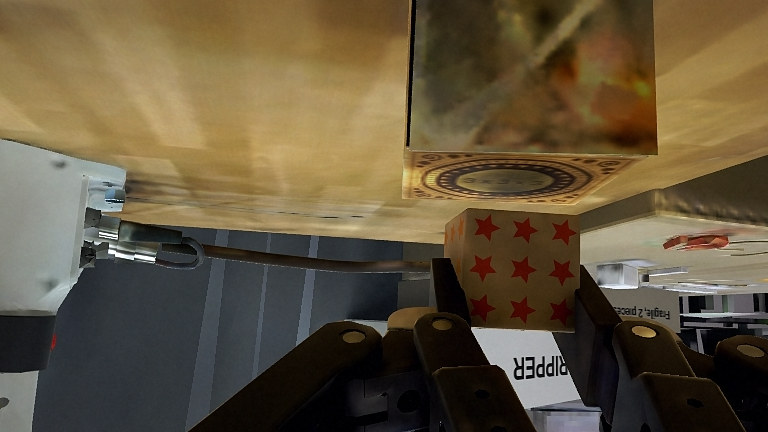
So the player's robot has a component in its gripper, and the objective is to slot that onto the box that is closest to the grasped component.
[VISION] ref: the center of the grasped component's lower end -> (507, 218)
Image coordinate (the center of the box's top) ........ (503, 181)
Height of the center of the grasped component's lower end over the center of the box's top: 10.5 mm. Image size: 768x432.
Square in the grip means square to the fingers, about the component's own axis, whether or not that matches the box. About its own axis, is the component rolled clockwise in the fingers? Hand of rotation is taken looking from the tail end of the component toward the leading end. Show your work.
Across its leading end, its midline runs from (453, 215) to (559, 222)
Square in the fingers, that would run from (452, 216) to (561, 221)
So it's rolled about 7° clockwise
Final answer: Yes

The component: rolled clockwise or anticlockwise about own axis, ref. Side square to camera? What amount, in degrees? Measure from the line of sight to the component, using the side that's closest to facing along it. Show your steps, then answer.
Across its leading end, its midline runs from (453, 215) to (559, 222)
Square to the camera, that would run from (452, 217) to (563, 219)
So it's rolled about 16° clockwise
Final answer: Clockwise, 16°

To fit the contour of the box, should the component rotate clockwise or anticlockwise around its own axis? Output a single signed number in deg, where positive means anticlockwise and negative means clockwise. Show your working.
Across its leading end, its midline runs from (453, 215) to (559, 222)
Matched to the box, that would run from (453, 216) to (561, 221)
So it's rolled about 6° clockwise
Final answer: 6

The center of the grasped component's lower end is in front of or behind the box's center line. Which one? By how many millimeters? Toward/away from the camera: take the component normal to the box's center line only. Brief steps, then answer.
Leading end at (507, 218), box at (503, 181)
Gap along the axis ≈ 10.5 mm
Pushed straight on, it lands at (507, 182)
Its miss has a component of 0.7 px away from the viewer
Scale that way ≈ 0.84 px/mm
Offset = 0.7 / 0.84 = 0.8 mm
Final answer: Behind, 0.8 mm
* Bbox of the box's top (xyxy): [401, 147, 652, 205]
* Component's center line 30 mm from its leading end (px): (504, 327)
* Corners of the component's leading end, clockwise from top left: (444, 223), (466, 206), (582, 213), (541, 229)
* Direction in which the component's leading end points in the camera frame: [0.05, -0.99, 0.16]
